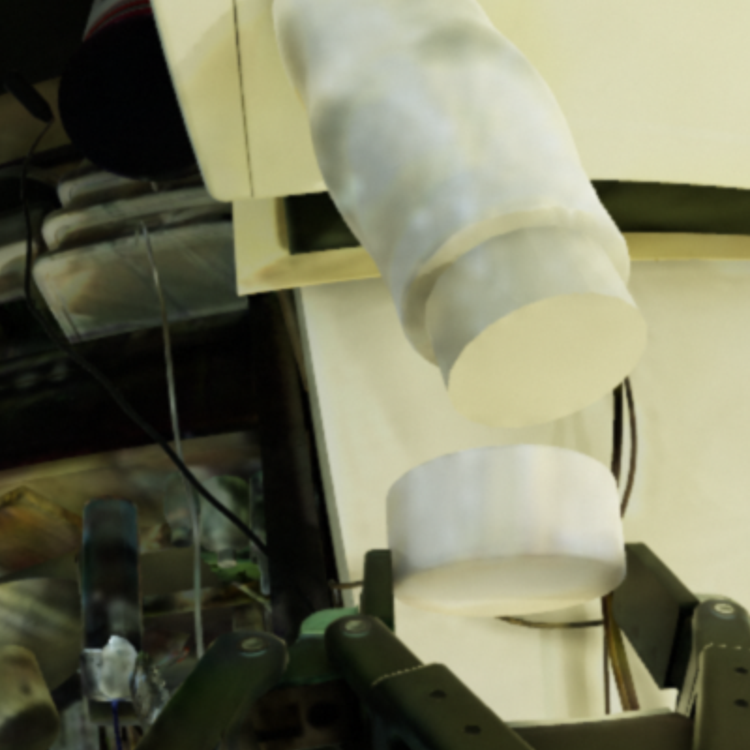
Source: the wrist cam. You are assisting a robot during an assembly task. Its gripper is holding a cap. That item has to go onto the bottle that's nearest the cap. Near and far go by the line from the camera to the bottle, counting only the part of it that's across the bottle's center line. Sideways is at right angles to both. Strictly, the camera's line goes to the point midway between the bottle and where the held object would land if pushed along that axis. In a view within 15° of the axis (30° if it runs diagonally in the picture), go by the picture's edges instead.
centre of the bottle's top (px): [551, 367]
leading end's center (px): [501, 495]
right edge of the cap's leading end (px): [615, 477]
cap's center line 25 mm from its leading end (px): [507, 585]
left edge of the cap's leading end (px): [393, 511]
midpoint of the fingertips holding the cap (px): [504, 573]
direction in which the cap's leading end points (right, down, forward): [-0.01, -0.92, 0.39]
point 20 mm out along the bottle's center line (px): [577, 431]
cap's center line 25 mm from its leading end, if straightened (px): [528, 581]
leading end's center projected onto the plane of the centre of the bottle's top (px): [479, 427]
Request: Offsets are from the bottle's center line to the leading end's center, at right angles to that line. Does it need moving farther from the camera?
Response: No.
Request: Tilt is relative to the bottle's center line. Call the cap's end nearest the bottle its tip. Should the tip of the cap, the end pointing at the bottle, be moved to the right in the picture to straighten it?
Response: No
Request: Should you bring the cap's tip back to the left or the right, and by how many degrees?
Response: The left, 12°
